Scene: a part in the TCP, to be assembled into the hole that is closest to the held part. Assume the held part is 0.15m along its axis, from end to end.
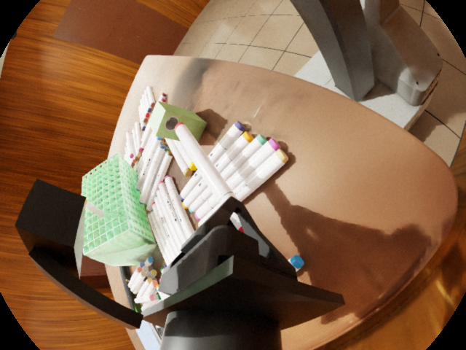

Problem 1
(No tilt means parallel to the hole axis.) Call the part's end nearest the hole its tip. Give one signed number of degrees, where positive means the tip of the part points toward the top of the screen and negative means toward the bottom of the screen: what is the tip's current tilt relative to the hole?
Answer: 10.7
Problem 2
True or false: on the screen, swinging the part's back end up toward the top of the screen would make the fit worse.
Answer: False
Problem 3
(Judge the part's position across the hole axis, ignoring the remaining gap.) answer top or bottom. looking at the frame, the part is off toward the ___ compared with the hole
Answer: top
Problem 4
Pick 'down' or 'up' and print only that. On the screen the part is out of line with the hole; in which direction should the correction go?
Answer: down
